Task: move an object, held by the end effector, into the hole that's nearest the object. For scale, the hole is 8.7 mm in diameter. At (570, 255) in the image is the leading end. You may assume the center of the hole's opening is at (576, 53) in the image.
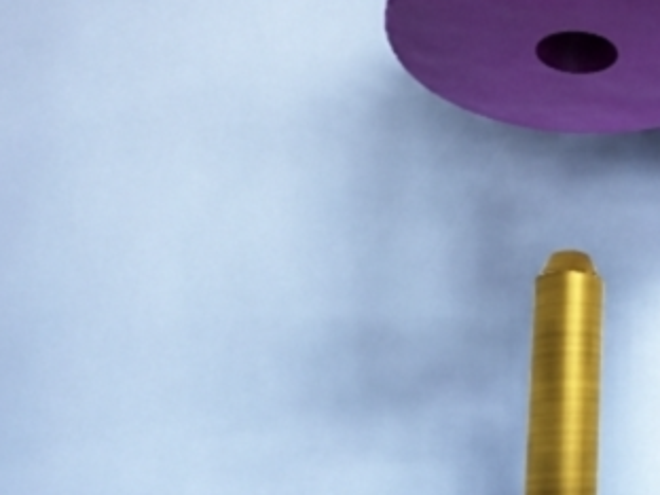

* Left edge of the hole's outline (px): (535, 50)
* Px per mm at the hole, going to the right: 9.5
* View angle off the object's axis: 69.8°
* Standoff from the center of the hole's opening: 17.2 mm
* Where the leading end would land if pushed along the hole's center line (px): (574, 119)
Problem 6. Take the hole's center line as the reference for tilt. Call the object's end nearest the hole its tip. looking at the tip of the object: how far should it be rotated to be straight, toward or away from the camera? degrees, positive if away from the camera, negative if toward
-1.5°
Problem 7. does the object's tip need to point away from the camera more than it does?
no
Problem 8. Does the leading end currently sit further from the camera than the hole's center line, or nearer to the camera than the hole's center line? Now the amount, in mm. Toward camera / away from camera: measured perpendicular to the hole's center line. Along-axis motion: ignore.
Further, 15.6 mm
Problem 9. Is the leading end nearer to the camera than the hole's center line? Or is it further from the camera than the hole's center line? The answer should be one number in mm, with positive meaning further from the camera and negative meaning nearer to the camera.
15.6
